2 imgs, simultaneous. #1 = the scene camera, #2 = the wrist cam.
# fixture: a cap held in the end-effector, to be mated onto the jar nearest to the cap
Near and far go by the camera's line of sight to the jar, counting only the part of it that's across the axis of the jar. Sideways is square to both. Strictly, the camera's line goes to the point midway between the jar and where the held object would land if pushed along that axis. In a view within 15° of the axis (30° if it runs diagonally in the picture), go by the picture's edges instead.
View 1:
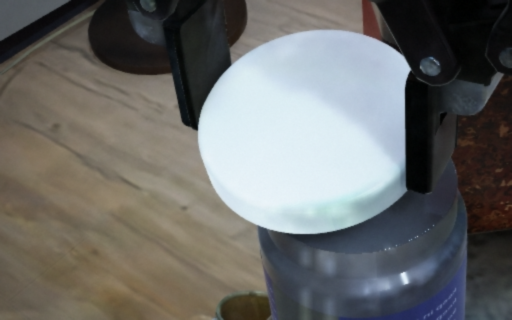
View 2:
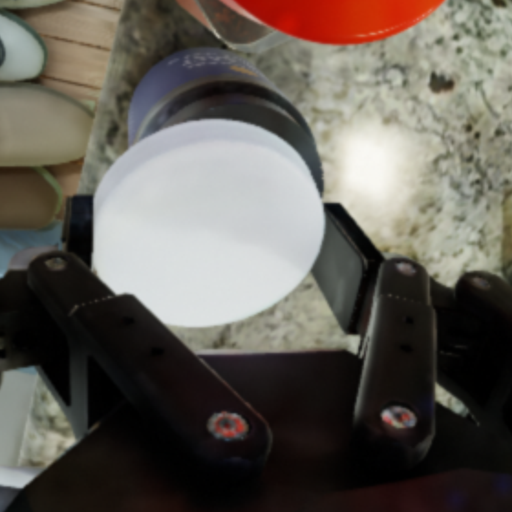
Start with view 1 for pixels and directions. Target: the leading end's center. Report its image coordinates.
[315, 137]
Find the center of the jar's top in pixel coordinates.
[357, 179]
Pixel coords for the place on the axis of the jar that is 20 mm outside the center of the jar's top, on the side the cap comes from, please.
[354, 127]
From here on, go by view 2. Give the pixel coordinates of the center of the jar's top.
[235, 195]
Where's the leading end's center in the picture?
[205, 221]
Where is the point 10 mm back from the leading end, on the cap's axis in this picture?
[209, 244]
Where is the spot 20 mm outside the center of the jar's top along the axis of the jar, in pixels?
[249, 224]
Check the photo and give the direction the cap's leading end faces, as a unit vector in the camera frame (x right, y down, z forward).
[-0.01, -0.66, 0.75]
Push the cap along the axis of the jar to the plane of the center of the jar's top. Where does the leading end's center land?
[198, 200]
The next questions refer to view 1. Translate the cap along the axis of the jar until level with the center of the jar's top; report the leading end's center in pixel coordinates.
[319, 173]
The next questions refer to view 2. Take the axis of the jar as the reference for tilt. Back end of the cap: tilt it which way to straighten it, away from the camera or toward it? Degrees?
Toward the camera, 11°
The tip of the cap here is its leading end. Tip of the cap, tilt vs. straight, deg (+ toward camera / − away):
11°
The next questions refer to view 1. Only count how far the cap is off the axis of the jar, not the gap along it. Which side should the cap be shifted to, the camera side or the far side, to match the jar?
The camera side, 3 mm.
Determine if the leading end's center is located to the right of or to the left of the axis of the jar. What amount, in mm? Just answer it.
11 mm left
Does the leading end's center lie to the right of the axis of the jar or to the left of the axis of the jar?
Left
